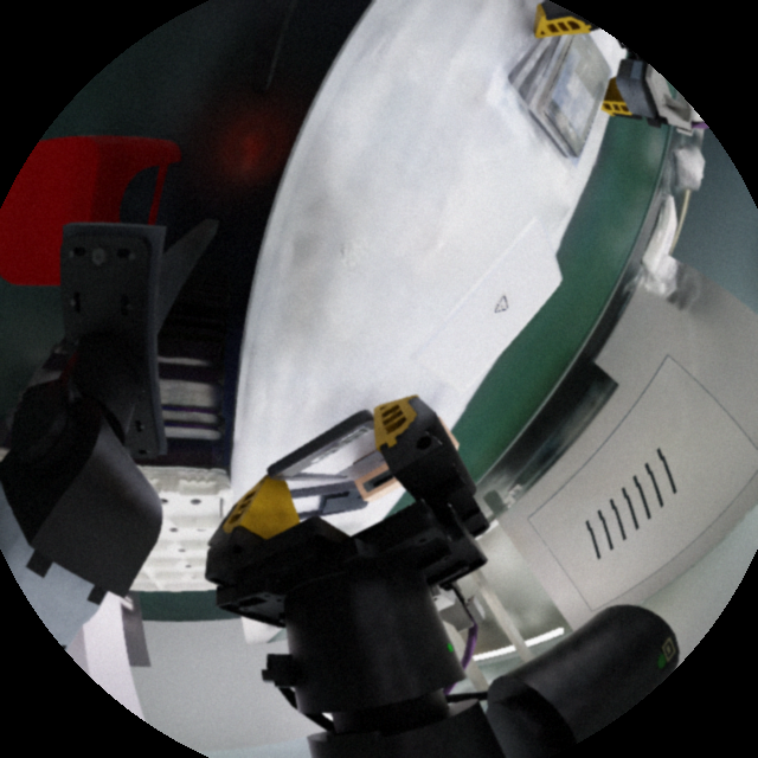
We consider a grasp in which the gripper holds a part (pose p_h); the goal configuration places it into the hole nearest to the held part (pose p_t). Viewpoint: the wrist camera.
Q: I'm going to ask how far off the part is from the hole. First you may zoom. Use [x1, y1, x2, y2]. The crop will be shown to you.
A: [290, 330, 480, 520]
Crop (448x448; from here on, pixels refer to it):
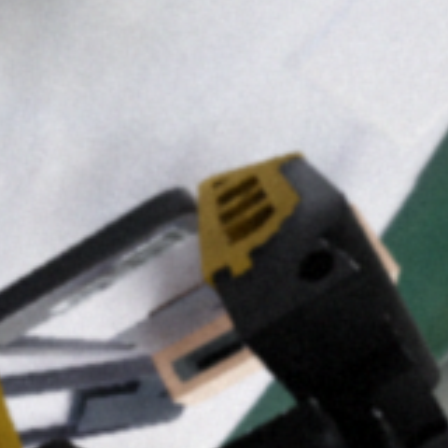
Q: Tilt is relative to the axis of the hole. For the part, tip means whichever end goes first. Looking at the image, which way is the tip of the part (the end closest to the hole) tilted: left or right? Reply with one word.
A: right
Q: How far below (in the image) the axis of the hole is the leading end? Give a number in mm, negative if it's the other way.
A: -6.2
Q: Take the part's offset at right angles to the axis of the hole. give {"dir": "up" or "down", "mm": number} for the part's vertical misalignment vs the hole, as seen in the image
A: {"dir": "up", "mm": 6.2}
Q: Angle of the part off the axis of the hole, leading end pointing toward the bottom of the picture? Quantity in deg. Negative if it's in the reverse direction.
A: -8
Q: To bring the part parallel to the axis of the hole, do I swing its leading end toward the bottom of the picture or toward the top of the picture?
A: Down
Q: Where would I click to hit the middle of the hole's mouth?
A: (262, 324)
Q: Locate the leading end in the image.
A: (215, 311)
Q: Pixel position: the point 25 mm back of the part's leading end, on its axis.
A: (201, 308)
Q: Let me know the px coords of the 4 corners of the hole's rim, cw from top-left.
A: (183, 357), (329, 272), (340, 290), (193, 375)
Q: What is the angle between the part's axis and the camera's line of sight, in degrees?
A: 14
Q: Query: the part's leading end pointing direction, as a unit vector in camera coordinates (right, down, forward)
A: [0.25, 0.33, 0.91]
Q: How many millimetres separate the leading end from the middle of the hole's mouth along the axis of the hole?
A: Unclear from nearly end-on: probably 0 to 30 mm. A side view would help.
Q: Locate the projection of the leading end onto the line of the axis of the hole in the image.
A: (260, 322)
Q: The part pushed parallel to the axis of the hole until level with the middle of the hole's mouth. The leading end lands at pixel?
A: (217, 313)
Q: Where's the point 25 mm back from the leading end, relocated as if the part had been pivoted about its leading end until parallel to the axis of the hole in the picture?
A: (203, 300)
